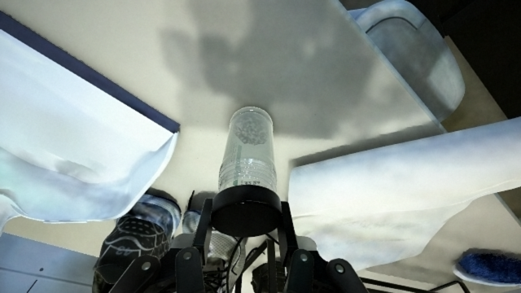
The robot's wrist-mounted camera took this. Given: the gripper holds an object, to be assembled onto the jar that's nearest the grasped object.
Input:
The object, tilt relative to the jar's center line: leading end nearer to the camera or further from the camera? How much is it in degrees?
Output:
4.1° nearer
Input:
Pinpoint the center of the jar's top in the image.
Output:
(246, 195)
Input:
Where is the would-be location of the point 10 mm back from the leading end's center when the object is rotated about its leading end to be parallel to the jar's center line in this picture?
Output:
(245, 217)
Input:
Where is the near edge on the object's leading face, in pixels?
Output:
(248, 184)
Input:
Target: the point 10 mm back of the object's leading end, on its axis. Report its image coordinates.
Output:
(246, 217)
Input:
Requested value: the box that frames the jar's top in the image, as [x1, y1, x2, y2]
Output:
[218, 176, 275, 212]
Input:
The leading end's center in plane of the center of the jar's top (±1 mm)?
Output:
no
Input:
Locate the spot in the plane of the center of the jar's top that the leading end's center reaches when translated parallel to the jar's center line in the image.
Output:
(247, 195)
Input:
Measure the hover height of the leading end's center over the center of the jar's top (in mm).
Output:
9
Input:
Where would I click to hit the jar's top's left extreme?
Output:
(218, 194)
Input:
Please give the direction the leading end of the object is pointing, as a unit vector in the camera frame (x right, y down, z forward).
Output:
[-0.05, -0.68, 0.73]
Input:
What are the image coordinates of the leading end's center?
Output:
(246, 205)
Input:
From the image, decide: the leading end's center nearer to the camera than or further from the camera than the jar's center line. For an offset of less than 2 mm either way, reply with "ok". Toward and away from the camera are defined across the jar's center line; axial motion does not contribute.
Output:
ok
